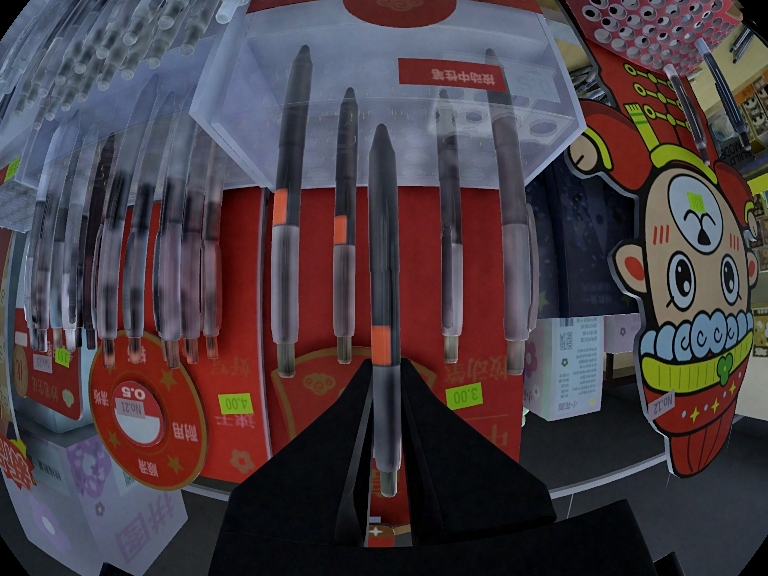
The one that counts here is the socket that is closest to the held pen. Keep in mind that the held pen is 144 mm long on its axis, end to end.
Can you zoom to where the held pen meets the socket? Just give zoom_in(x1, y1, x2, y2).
zoom_in(340, 90, 440, 190)
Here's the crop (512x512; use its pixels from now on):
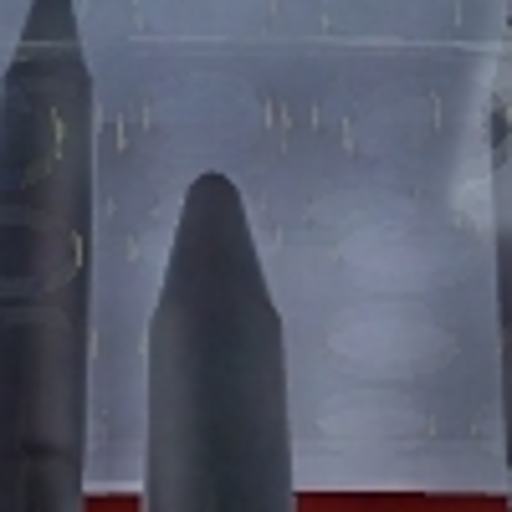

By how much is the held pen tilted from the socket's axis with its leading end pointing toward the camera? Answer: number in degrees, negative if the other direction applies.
3

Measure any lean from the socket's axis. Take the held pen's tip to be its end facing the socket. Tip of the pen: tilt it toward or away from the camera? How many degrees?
Away, 3°

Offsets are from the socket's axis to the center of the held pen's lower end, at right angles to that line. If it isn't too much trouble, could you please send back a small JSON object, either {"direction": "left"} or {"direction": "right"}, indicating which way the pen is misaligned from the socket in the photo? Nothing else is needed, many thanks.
{"direction": "right"}

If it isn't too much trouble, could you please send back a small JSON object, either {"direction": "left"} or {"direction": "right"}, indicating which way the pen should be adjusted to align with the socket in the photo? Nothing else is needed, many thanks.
{"direction": "left"}

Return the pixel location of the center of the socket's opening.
(203, 140)

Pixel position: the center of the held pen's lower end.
(211, 179)

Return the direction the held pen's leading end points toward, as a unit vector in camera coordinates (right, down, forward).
[-0.02, -1.00, 0.05]

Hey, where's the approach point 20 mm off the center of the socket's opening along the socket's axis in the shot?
(204, 361)

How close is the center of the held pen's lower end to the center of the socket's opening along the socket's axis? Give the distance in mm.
2.3 mm

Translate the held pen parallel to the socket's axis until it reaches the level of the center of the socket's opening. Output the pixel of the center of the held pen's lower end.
(211, 156)

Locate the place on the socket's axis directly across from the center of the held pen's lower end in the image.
(203, 163)
